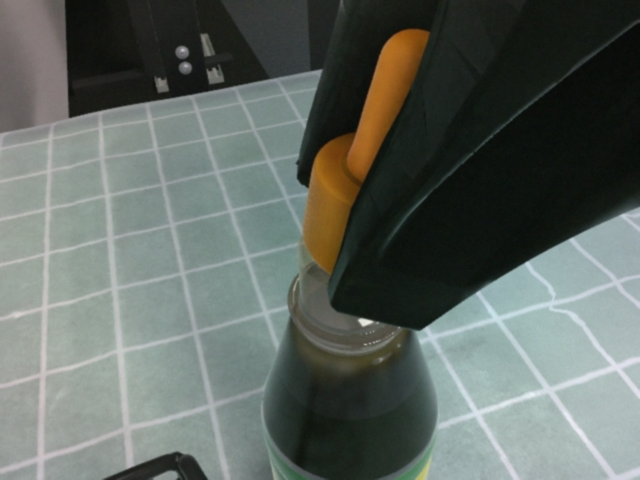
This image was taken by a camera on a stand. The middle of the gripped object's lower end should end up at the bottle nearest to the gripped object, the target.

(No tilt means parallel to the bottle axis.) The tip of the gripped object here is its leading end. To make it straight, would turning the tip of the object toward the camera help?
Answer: No
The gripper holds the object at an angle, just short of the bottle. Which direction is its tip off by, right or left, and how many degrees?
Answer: Left, 7 degrees
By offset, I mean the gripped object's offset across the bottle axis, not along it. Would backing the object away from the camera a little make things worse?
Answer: No
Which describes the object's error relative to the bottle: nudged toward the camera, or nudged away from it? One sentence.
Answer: It's nudged toward the camera.
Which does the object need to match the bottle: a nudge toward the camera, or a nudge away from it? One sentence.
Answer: It needs a nudge away from the camera.
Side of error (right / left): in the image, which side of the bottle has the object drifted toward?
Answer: Right
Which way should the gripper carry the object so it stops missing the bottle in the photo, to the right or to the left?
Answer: It should carry it to the left.
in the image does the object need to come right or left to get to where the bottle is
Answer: left
